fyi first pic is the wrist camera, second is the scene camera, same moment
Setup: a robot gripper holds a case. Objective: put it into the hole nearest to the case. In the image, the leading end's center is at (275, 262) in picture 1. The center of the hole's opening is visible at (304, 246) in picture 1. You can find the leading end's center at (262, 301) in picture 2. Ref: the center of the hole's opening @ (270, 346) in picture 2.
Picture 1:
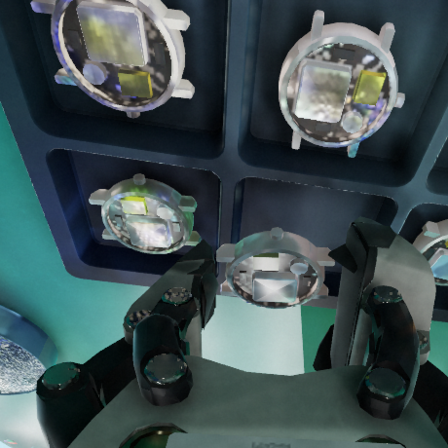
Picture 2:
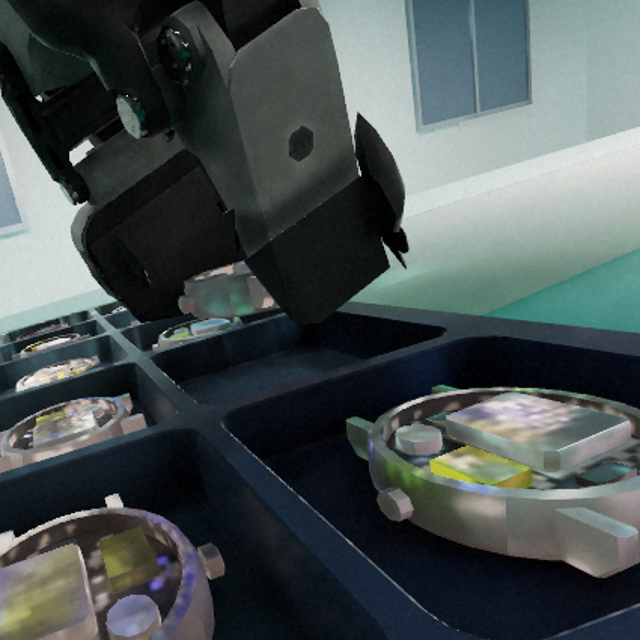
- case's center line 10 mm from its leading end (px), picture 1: (275, 282)
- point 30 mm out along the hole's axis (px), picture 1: (304, 303)
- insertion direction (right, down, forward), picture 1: [0.04, -0.78, 0.63]
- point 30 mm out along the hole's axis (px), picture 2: (252, 243)
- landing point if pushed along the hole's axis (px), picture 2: (273, 359)
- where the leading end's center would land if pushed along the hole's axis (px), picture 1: (277, 232)
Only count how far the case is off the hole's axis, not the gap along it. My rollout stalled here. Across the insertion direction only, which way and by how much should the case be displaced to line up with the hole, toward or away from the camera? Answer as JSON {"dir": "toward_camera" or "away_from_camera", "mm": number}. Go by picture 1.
{"dir": "away_from_camera", "mm": 7.3}
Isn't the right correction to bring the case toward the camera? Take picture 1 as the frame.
No
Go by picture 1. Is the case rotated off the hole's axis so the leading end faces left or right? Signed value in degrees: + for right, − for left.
-1
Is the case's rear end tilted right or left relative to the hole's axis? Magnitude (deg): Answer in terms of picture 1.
right, 1°
